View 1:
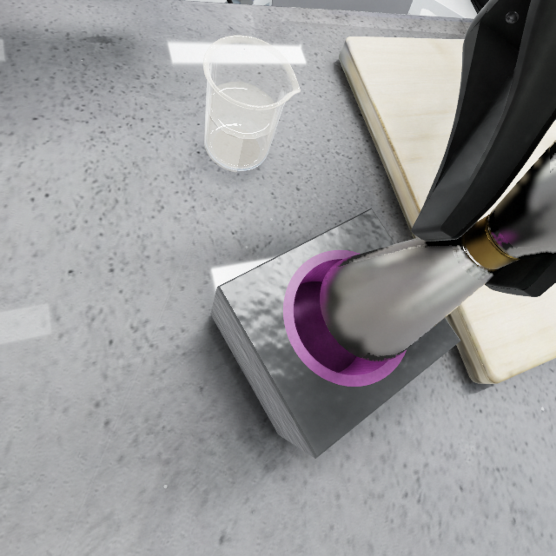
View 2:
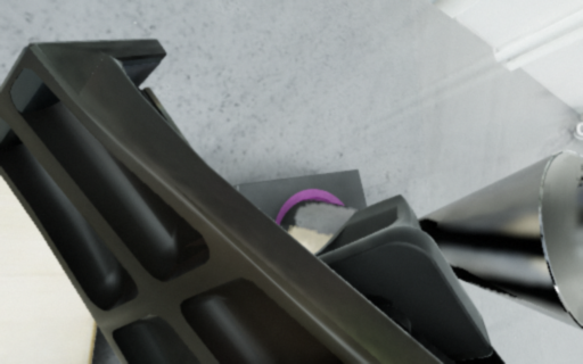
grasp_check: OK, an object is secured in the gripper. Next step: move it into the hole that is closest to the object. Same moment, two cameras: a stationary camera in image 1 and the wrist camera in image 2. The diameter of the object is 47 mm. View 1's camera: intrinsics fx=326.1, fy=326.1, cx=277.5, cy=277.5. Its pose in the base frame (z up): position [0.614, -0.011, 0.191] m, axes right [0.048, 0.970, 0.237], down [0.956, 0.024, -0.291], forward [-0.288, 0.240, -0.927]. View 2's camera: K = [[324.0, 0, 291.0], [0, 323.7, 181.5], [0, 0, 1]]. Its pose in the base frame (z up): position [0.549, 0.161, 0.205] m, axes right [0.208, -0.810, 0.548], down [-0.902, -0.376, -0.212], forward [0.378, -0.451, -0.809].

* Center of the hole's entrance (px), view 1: (349, 314)
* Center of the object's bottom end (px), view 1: (369, 305)
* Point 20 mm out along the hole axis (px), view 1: (372, 304)
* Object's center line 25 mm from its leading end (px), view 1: (406, 286)
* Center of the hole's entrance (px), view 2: (319, 242)
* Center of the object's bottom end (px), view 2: (316, 242)
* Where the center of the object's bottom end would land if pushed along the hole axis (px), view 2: (309, 243)
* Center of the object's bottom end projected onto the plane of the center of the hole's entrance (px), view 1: (363, 308)

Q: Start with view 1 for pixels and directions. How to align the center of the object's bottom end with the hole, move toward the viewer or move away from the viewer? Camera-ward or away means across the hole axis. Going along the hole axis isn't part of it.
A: Toward

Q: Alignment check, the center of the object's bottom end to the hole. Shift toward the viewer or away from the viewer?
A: Toward

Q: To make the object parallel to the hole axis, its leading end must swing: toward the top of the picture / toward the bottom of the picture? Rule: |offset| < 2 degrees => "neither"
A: Up

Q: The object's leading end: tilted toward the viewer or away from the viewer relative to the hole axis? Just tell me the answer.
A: Toward

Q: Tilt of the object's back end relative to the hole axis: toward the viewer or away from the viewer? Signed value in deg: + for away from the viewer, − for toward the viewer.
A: 5

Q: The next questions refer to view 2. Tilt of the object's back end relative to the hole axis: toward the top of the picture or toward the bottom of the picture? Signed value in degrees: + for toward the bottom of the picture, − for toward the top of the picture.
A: 3

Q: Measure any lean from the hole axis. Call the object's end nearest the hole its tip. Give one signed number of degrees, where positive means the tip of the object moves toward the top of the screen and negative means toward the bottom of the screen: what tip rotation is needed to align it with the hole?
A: -3
